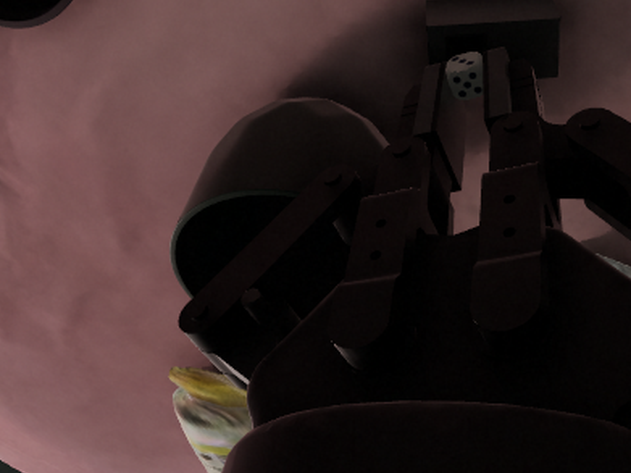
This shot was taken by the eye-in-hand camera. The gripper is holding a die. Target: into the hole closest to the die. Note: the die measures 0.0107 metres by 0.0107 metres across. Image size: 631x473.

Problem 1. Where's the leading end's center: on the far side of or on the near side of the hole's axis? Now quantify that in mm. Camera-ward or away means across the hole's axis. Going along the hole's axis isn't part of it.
0 mm

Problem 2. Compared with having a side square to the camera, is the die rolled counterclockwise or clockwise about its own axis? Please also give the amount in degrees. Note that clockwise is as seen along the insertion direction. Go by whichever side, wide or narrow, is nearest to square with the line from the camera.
Counterclockwise, 22°

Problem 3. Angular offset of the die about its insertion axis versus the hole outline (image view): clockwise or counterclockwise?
counterclockwise

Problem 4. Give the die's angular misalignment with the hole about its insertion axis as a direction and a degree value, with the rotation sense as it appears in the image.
anticlockwise 17 deg

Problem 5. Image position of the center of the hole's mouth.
(467, 52)

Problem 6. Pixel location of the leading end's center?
(468, 67)

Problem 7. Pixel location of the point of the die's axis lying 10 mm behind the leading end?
(467, 83)

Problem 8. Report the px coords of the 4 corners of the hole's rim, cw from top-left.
(448, 38), (484, 35), (485, 67), (449, 69)

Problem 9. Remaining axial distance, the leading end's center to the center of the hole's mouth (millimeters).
9 mm

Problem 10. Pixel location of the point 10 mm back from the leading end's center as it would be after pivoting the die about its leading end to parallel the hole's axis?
(471, 84)

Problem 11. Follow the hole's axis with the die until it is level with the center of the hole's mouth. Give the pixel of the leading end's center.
(466, 53)
